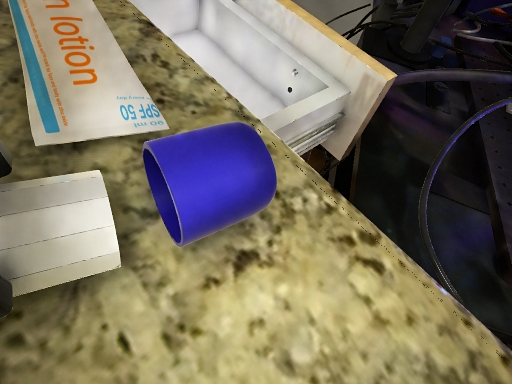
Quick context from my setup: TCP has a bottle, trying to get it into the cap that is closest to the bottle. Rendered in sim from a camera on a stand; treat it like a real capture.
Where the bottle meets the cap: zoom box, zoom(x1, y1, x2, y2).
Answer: zoom(0, 90, 240, 330)
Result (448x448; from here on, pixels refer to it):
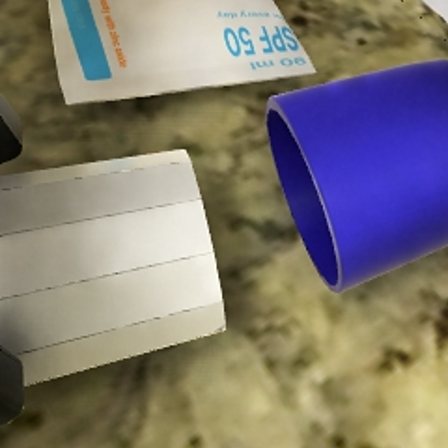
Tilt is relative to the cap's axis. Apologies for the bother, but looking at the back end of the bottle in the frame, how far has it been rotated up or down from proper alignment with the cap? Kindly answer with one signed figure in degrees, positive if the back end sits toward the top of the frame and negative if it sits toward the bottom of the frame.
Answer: +7°
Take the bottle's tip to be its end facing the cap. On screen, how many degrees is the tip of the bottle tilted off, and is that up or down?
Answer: 7°, down
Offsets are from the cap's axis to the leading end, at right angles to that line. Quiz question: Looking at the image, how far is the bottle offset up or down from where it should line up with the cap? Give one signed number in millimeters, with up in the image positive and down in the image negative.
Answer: -1.7 mm
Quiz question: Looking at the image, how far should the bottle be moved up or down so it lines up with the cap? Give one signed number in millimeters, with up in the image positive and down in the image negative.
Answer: +1.7 mm
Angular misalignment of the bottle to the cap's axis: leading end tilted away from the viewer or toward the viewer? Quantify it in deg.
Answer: Away, 3°
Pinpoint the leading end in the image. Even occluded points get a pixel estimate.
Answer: [204, 241]
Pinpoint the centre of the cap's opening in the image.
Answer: [301, 198]
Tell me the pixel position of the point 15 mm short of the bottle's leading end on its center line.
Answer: [107, 262]
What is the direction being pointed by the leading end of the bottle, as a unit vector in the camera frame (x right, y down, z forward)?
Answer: [0.87, -0.20, 0.46]
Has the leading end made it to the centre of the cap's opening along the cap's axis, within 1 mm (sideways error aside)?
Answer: No
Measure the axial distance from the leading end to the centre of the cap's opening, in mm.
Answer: 17.6 mm
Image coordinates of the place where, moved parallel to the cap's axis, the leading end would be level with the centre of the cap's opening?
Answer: [302, 208]
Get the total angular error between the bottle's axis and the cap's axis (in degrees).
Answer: 7°
